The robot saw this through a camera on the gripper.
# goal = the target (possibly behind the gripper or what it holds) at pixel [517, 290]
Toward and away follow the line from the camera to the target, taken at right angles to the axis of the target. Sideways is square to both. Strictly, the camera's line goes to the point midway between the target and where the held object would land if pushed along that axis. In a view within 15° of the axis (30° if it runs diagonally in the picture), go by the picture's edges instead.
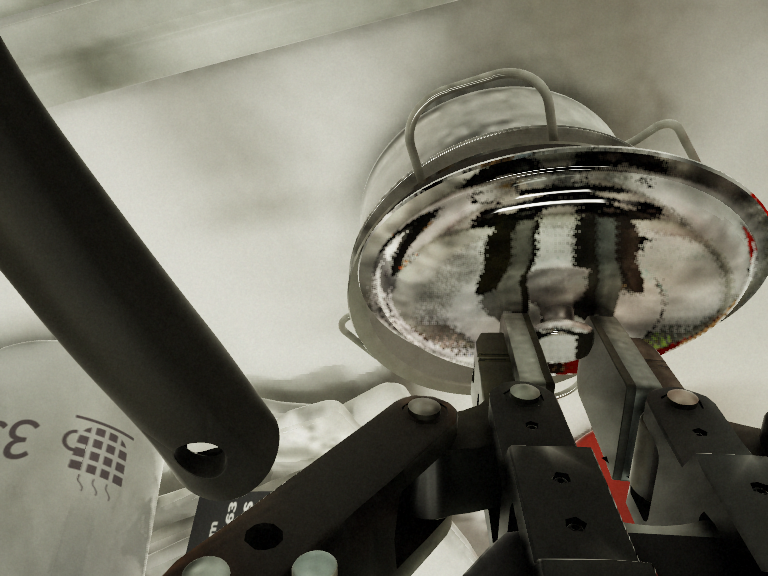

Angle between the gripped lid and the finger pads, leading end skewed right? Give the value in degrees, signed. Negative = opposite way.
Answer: 0
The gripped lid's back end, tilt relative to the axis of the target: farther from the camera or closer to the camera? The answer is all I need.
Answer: Farther
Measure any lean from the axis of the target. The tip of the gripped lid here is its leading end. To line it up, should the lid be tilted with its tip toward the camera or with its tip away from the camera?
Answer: Tilt it 11° with its tip away from the camera.
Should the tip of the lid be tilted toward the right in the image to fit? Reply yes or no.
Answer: no
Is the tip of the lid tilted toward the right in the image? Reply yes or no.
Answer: yes
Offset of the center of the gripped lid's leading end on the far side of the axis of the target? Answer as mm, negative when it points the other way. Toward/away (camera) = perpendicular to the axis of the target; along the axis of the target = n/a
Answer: -22
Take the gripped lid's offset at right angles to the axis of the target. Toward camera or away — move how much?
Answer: 22 mm away from the camera.
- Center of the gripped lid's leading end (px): (553, 282)
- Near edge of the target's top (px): (465, 158)
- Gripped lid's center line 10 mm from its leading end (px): (557, 317)
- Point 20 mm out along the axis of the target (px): (533, 341)
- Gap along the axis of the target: 22 mm
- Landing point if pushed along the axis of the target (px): (531, 226)
